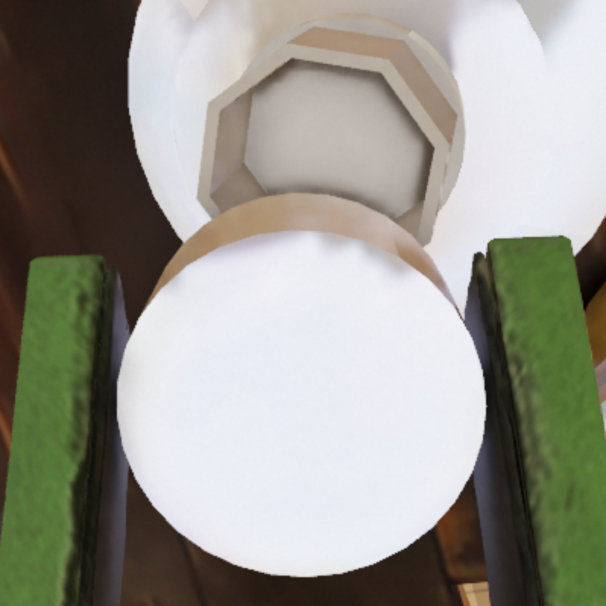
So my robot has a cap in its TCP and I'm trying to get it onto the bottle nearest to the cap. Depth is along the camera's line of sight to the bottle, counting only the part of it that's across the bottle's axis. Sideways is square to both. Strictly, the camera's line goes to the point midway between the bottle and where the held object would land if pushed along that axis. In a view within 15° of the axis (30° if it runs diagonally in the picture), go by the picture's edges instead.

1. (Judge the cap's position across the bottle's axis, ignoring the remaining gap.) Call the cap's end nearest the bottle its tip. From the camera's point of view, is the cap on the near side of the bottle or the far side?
The far side.
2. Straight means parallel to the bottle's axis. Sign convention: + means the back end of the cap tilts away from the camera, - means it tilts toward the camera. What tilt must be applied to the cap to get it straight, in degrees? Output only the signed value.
+8
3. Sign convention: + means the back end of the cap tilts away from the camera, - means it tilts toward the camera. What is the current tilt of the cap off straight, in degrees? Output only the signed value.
-8
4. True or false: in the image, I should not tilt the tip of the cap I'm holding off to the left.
True
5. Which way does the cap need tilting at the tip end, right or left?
Right
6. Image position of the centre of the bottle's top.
[317, 173]
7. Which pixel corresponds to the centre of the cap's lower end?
[300, 347]
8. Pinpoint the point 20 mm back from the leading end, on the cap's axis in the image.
[298, 416]
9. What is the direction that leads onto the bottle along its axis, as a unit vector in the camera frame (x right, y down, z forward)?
[0.24, -0.31, 0.92]
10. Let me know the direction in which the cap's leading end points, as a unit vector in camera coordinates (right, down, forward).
[0.08, -0.25, 0.97]
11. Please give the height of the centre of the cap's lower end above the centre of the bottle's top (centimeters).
0.65 cm
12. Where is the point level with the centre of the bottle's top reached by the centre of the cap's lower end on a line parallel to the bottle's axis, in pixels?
[310, 326]
